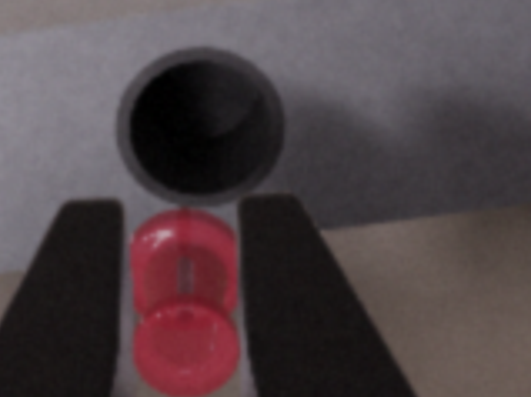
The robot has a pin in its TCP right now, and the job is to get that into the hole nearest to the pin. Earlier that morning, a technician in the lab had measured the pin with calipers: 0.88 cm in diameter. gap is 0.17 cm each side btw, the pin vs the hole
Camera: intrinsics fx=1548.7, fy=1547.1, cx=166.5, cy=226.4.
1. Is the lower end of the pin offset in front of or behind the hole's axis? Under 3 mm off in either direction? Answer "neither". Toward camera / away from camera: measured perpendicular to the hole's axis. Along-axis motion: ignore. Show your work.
Leading end at (183, 201), hole at (200, 129)
Gap along the axis ≈ 14.7 mm
Pushed straight in, it lands at (180, 138)
Its miss has a component of 7.6 px away from the viewer
Scale that way ≈ 10.98 px/mm
Offset = 7.6 / 10.98 = 0.7 mm
=> neither
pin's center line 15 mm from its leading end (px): (184, 286)
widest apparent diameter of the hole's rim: 143 px
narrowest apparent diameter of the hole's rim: 134 px
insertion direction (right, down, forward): [-0.01, -0.39, 0.92]
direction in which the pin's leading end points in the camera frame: [0.00, -0.40, 0.92]
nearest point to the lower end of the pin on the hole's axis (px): (205, 192)
